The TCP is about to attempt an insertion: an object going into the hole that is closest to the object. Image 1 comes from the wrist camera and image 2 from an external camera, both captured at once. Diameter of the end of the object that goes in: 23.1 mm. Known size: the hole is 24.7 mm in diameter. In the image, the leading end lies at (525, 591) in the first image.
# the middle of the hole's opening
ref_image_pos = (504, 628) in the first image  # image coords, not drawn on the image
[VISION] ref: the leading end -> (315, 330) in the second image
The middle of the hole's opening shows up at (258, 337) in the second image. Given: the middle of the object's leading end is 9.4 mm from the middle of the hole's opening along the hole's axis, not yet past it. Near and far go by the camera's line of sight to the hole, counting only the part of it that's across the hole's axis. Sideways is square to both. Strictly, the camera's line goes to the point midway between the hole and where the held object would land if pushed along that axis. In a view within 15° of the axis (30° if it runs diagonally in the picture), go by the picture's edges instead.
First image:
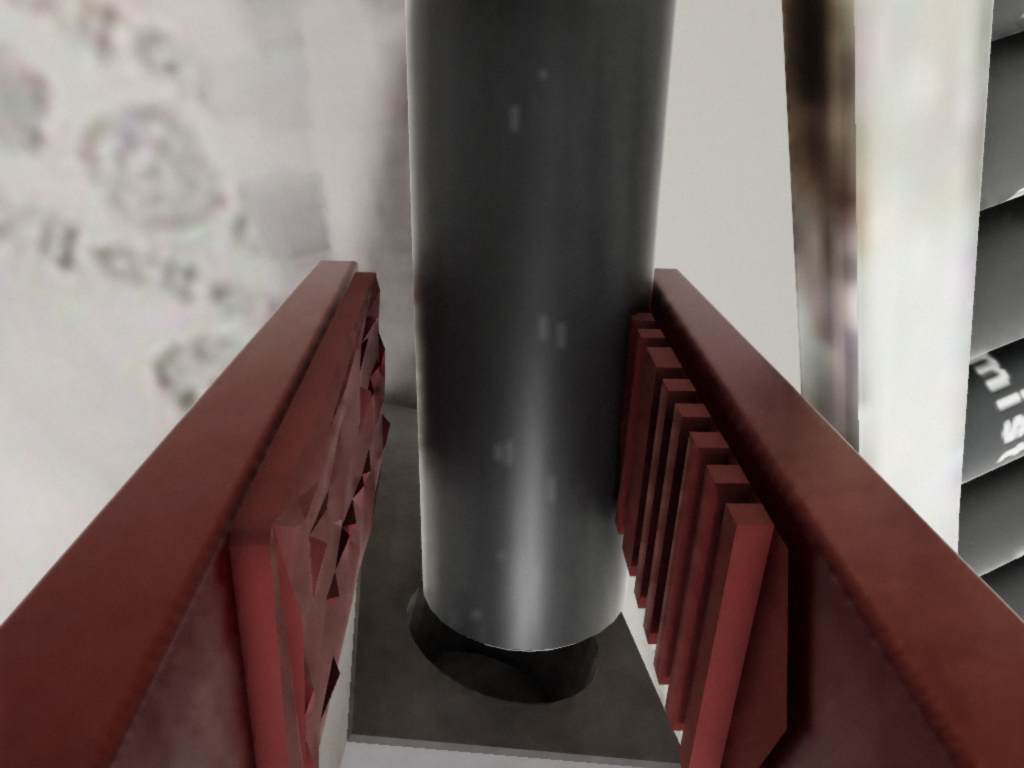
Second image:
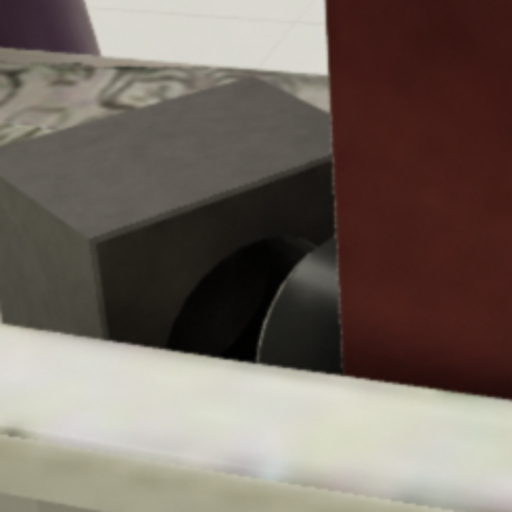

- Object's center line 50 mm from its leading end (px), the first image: (538, 134)
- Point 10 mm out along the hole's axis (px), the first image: (526, 562)
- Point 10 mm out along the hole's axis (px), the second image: (313, 375)
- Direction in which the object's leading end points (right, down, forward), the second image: [-0.87, -0.32, 0.37]
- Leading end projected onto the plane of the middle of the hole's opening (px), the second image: (262, 295)
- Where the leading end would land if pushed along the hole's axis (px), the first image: (503, 657)
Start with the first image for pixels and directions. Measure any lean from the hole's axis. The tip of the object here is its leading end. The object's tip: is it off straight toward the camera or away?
Away, by 5°.
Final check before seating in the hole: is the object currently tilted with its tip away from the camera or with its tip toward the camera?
It is tilted with its tip 5° away from the camera.
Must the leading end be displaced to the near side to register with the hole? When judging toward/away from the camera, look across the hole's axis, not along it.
No
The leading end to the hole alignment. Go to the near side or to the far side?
Far side
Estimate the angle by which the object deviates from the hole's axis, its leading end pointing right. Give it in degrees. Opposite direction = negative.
14
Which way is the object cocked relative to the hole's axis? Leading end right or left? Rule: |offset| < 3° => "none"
Right
